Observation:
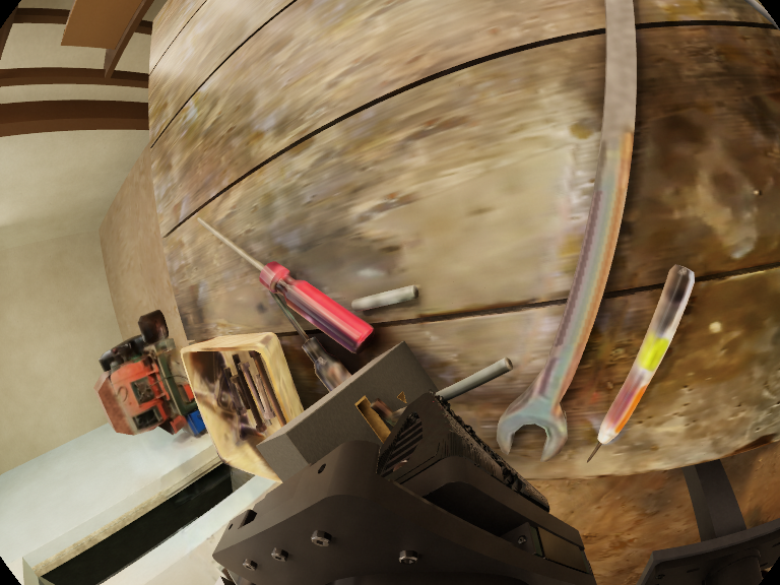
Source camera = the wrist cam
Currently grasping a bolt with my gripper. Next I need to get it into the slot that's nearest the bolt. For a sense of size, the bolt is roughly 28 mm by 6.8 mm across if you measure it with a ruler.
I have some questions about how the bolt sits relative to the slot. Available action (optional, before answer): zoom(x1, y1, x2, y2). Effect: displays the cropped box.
zoom(310, 280, 550, 520)
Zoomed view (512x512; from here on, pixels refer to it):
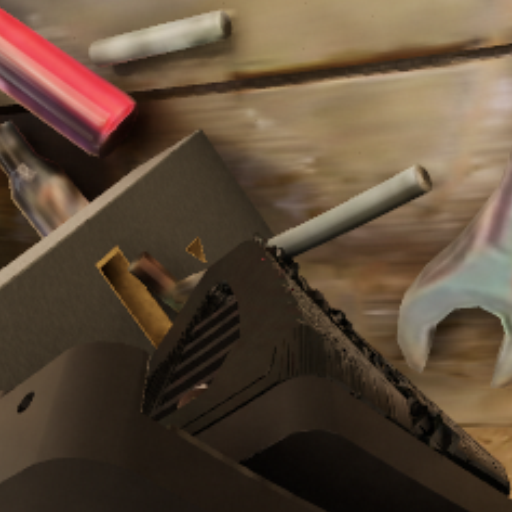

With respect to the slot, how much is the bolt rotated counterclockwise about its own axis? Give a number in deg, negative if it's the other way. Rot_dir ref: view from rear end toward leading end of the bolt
15

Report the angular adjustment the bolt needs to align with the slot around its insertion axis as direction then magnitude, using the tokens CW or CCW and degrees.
CW 15

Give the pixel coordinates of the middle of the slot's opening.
[143, 307]

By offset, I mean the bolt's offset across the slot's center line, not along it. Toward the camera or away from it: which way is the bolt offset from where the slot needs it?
Away

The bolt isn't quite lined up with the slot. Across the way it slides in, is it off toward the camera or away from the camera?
away

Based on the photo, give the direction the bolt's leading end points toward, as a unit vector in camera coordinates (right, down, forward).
[-0.59, 0.52, 0.61]

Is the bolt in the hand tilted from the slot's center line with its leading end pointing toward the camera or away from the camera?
Away

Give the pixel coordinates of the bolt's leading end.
[168, 297]

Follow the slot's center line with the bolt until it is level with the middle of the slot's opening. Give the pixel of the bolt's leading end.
[162, 300]

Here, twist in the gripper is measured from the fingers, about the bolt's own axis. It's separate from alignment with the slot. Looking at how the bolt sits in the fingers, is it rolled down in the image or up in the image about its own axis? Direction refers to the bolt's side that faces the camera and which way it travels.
Up
